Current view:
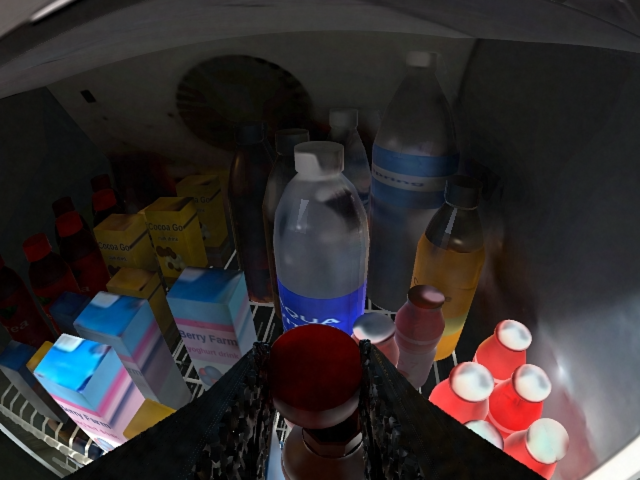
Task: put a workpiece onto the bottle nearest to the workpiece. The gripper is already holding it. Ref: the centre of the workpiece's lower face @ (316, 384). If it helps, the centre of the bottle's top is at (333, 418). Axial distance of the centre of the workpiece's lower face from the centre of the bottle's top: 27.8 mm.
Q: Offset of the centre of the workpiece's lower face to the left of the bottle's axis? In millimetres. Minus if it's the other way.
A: 5.9
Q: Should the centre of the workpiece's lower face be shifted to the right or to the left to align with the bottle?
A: Right
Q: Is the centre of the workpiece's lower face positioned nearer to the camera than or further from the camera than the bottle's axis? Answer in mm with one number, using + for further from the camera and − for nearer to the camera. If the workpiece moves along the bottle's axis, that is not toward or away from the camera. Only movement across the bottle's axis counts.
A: -1.5
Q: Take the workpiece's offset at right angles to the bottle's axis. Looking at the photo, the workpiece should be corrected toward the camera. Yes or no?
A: No
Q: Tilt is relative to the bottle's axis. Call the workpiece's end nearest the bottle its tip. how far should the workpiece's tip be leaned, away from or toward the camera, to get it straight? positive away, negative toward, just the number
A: -12°
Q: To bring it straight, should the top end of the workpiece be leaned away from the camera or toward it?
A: Lean it 12 degrees away from the camera.
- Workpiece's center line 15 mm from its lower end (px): (314, 364)
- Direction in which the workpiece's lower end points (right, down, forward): [0.01, 0.74, 0.68]
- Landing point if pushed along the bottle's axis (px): (317, 422)
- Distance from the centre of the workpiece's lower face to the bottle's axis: 6.1 mm
